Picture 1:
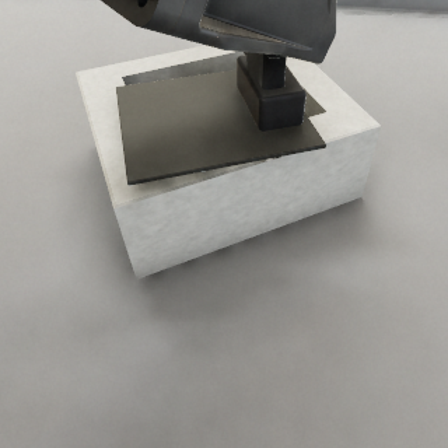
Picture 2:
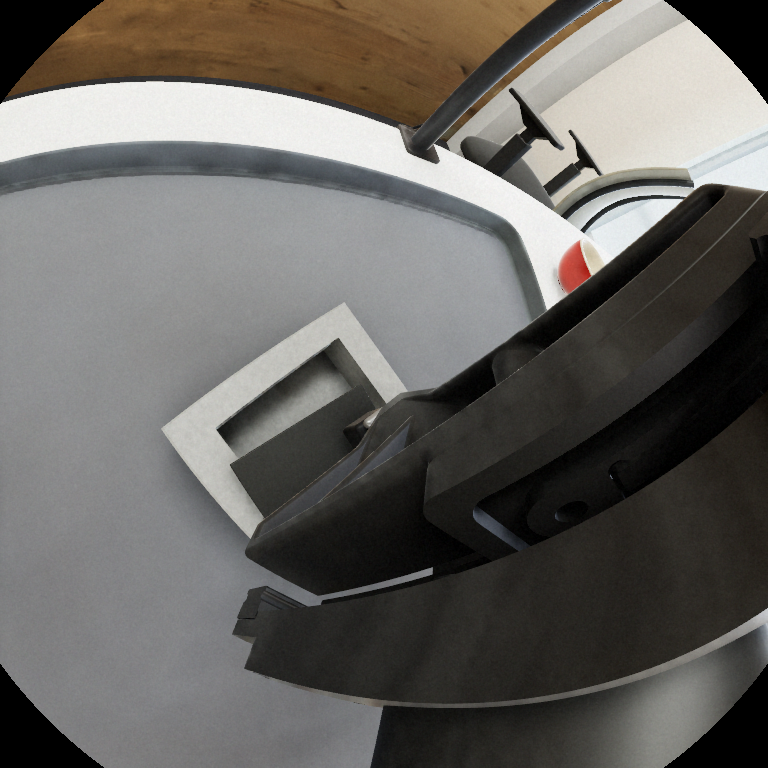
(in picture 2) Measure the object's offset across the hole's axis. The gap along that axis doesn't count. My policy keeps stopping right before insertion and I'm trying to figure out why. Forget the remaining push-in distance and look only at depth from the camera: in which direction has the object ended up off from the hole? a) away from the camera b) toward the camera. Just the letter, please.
a
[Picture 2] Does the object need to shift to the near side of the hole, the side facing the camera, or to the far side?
near
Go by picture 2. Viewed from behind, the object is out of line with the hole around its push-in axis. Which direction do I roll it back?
Counterclockwise
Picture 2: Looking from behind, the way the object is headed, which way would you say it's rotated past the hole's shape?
Clockwise.
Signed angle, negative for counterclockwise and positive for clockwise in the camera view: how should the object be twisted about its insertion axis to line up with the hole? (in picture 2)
-7.5°
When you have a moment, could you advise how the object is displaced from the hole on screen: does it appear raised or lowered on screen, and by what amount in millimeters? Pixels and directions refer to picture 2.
Lowered, 21 mm
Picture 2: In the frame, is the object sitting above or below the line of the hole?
Below
